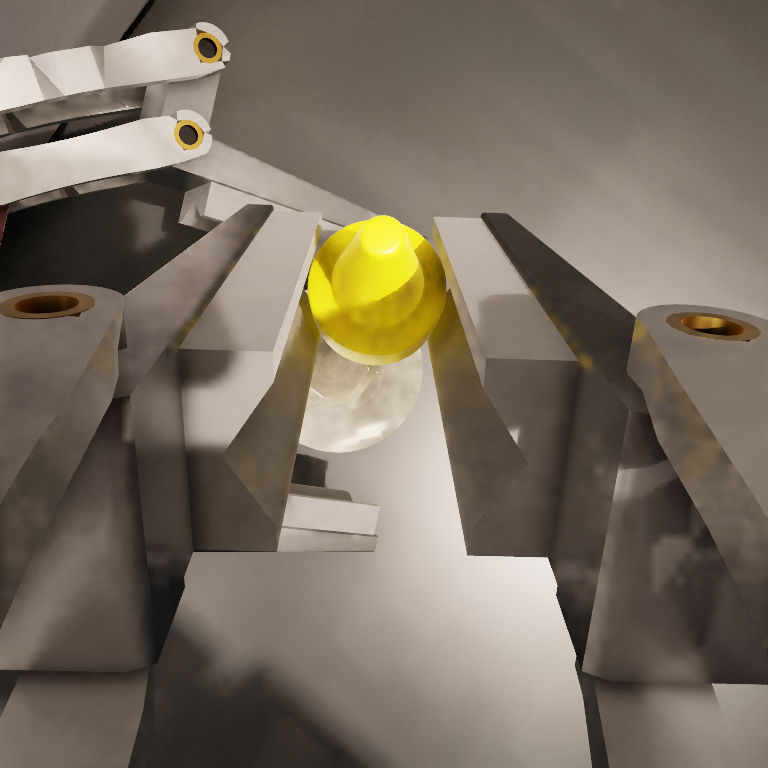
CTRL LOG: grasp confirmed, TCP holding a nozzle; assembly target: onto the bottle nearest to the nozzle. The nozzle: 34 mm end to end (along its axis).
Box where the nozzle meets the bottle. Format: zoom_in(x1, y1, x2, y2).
zoom_in(220, 150, 510, 440)
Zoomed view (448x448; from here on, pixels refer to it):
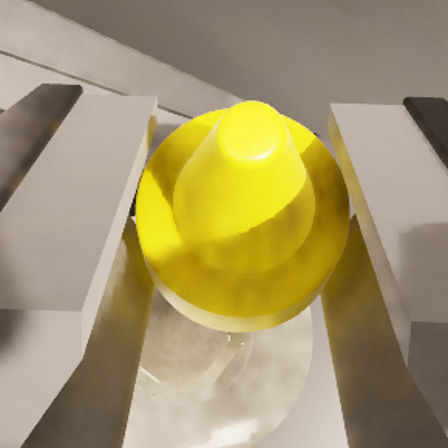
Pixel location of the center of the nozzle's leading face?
[240, 236]
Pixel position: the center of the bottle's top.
[172, 324]
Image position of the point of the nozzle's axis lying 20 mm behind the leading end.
[246, 184]
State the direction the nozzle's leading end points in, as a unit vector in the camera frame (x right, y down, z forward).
[-0.04, 0.12, 0.99]
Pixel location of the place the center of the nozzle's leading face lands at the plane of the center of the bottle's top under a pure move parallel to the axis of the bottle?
[239, 242]
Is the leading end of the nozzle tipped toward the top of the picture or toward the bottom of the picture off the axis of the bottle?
Down
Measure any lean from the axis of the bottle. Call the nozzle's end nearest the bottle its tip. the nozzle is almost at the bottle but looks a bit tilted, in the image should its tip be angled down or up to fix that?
its tip should be angled up.
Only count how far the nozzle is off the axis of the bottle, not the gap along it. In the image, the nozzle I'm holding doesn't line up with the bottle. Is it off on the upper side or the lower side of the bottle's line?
upper
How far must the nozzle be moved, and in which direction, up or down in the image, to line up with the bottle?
8.8 mm down
